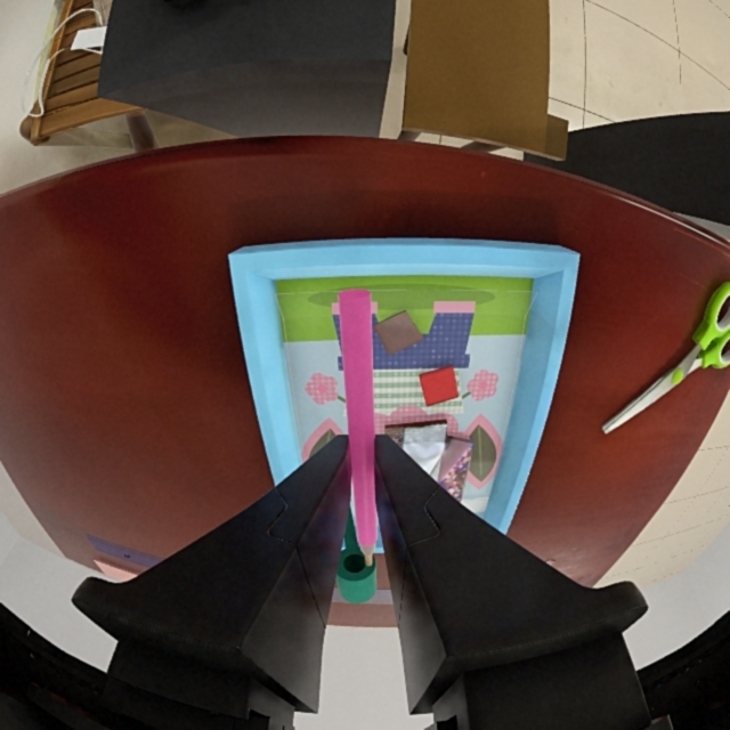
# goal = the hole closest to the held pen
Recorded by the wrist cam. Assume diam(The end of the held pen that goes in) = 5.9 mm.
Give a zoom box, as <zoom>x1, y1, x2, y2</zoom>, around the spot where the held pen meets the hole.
<zoom>290, 490, 410, 610</zoom>
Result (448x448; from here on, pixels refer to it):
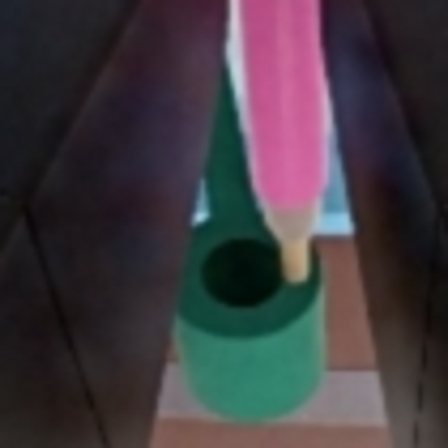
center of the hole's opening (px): [242, 272]
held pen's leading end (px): [295, 272]
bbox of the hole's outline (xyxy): [199, 238, 285, 308]
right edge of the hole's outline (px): [285, 269]
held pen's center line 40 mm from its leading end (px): [283, 45]
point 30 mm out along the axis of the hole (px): [224, 112]
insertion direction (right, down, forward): [0.04, 0.89, 0.46]
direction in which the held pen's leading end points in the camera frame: [0.04, 0.88, 0.47]

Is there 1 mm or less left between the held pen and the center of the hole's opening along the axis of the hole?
yes
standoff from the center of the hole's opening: 0.7 mm
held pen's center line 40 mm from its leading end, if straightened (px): [282, 42]
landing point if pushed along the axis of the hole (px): [296, 275]

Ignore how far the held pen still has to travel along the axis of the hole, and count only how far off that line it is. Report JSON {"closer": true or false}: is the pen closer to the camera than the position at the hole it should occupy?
{"closer": true}

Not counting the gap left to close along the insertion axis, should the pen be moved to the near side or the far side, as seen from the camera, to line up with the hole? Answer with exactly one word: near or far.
far

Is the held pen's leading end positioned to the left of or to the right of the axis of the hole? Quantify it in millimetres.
right, 5.7 mm

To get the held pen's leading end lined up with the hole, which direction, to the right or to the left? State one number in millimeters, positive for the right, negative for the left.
-5.7
